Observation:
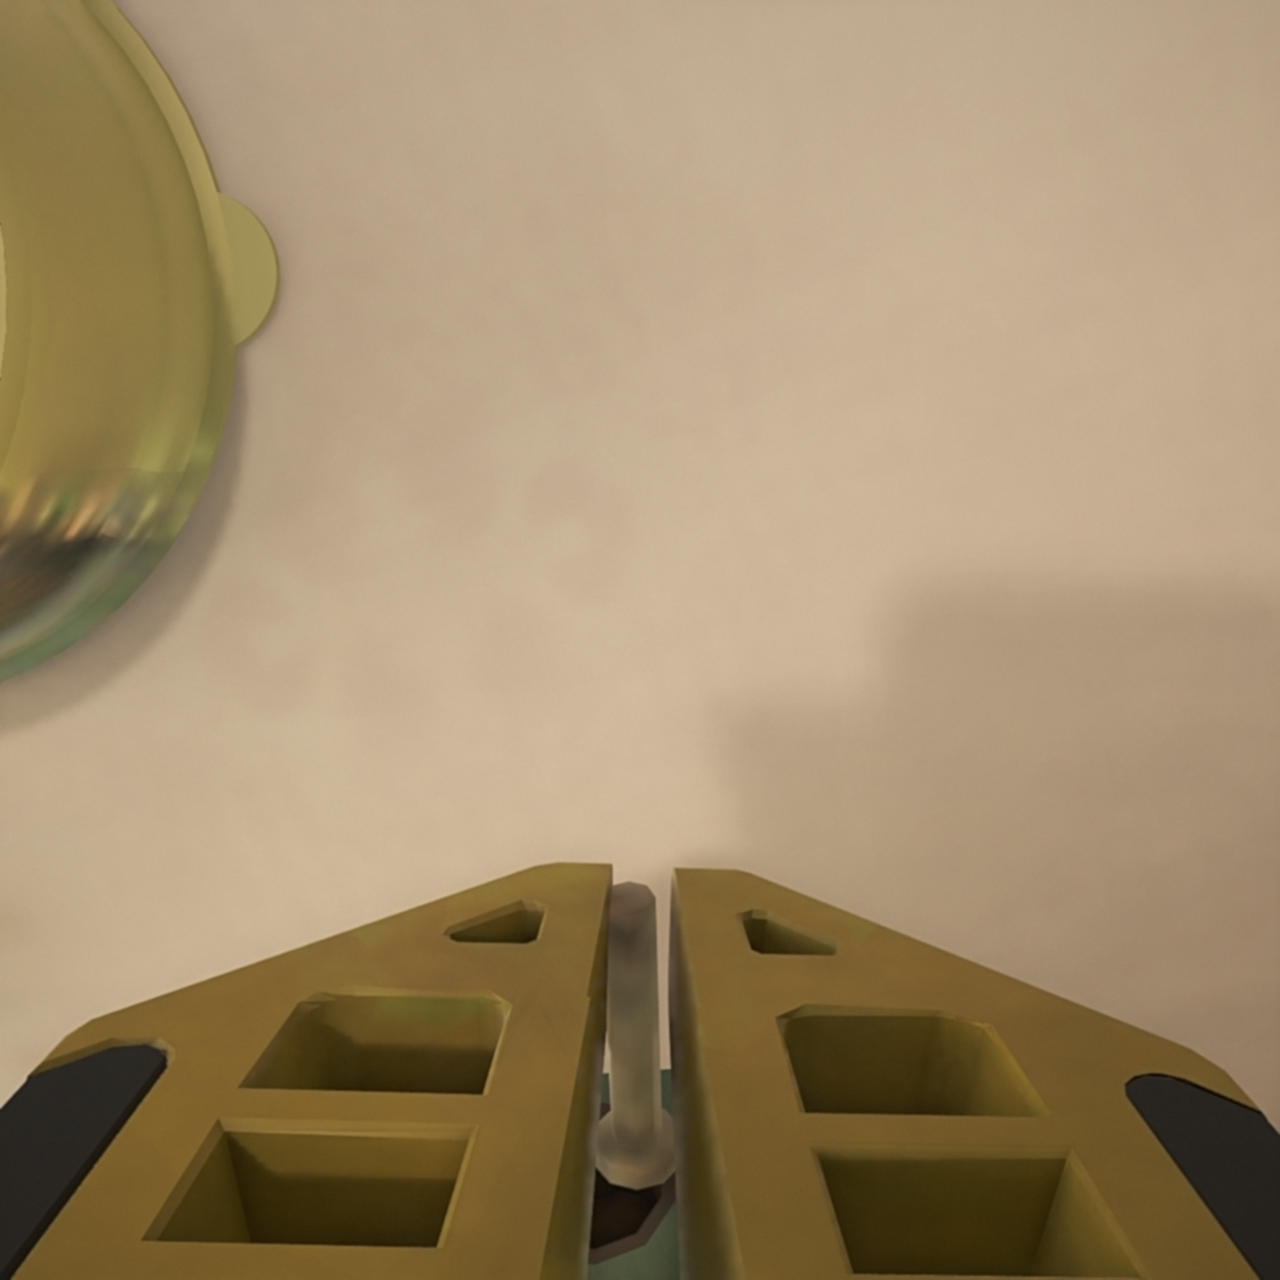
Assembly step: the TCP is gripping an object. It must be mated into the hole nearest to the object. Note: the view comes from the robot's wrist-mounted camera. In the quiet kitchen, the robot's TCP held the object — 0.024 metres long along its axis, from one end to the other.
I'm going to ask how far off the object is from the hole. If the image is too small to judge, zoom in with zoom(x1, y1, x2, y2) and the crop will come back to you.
zoom(330, 690, 920, 1280)
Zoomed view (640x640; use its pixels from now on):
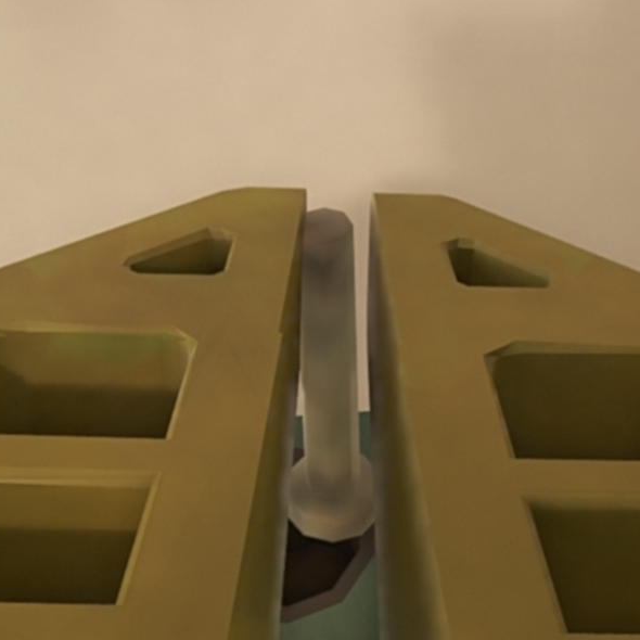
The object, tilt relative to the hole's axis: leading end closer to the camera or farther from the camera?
closer
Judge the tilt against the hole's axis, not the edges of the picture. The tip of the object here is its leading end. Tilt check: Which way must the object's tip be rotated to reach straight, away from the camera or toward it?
The tip must be rotated 17° away from the camera.
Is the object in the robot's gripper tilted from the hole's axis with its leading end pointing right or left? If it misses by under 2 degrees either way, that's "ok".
left
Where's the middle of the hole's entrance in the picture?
(288, 531)
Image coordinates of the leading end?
(334, 505)
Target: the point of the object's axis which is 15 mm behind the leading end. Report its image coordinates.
(327, 336)
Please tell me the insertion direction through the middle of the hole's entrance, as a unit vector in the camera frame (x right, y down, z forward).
[0.12, 0.71, 0.69]
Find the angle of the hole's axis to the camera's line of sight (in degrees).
26
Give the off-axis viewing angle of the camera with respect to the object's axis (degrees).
44
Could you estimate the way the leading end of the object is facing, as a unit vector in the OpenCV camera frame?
[0.03, 0.91, 0.42]
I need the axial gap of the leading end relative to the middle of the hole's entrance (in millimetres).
3.5
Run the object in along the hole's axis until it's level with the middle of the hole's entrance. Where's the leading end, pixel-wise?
(340, 527)
